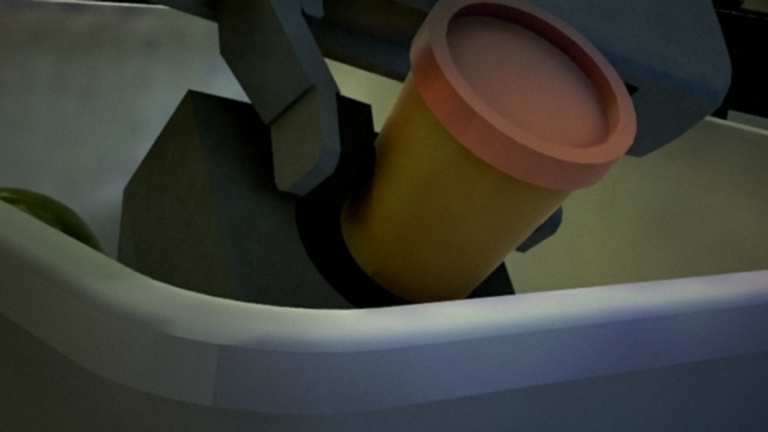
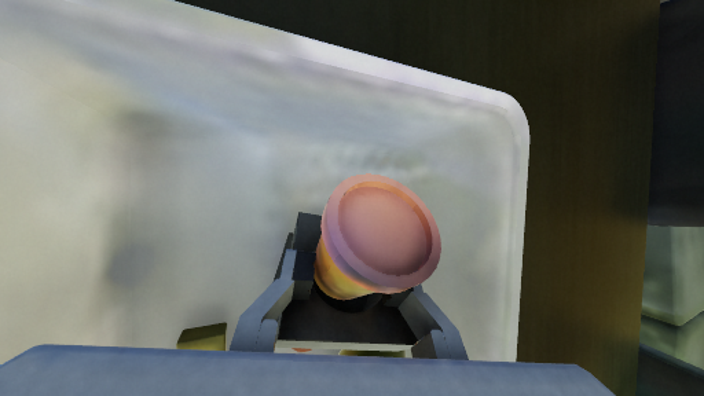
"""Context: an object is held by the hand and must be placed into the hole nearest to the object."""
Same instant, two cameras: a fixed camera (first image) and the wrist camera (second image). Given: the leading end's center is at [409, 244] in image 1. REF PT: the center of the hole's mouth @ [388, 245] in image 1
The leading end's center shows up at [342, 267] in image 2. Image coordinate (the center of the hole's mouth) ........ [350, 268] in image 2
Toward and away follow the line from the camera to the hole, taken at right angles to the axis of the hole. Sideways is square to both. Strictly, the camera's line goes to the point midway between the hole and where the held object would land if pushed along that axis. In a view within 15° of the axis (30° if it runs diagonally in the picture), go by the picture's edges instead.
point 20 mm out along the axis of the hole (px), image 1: [435, 189]
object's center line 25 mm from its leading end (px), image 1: [463, 171]
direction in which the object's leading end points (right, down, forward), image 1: [-0.45, 0.64, 0.62]
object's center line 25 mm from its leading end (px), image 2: [358, 250]
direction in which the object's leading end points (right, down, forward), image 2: [-0.35, 0.55, 0.76]
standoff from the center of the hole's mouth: 1 mm
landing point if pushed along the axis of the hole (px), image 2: [341, 268]
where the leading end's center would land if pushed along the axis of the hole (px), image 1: [406, 247]
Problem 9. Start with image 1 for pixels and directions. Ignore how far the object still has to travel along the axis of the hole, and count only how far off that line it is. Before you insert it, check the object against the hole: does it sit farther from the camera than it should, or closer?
Farther
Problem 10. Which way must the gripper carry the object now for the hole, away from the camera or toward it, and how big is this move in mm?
Toward the camera, 4 mm.
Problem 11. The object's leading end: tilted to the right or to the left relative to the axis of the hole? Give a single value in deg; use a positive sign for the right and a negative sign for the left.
3
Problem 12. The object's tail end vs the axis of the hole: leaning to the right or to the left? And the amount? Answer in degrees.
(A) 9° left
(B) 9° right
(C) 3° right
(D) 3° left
D
